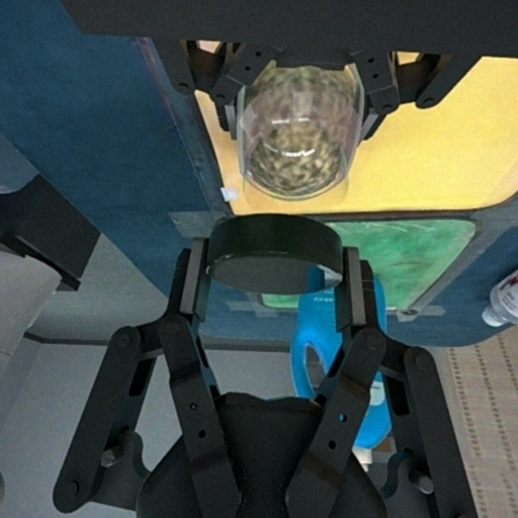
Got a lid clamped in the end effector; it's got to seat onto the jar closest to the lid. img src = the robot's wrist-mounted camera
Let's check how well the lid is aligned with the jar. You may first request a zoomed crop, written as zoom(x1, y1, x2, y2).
zoom(150, 130, 380, 360)
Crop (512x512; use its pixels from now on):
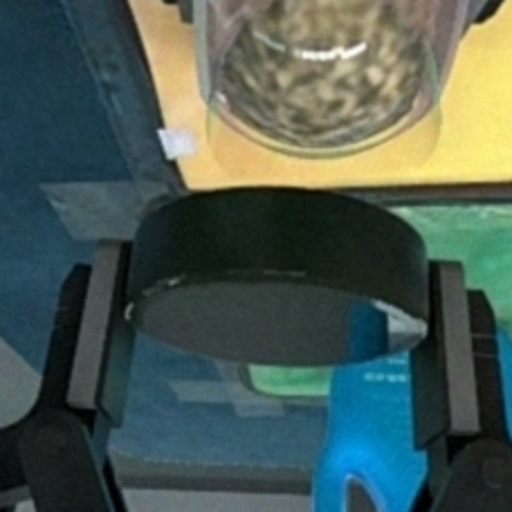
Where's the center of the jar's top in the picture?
x=321, y=106
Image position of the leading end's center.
x=278, y=256
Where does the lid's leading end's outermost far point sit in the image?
x=280, y=303
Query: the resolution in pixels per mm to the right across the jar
3.8
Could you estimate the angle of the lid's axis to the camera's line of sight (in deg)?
66°
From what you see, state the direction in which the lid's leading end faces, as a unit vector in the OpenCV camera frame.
[0.07, -0.93, 0.35]
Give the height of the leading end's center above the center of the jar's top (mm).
49 mm
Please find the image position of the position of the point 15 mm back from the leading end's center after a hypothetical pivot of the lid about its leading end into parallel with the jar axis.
x=274, y=314
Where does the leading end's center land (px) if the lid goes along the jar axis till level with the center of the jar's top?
x=286, y=104
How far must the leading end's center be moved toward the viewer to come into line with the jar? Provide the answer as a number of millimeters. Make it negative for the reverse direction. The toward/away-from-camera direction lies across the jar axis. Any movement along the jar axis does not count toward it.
-1
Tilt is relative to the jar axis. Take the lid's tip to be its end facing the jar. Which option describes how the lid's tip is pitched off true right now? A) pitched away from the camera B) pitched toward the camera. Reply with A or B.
B
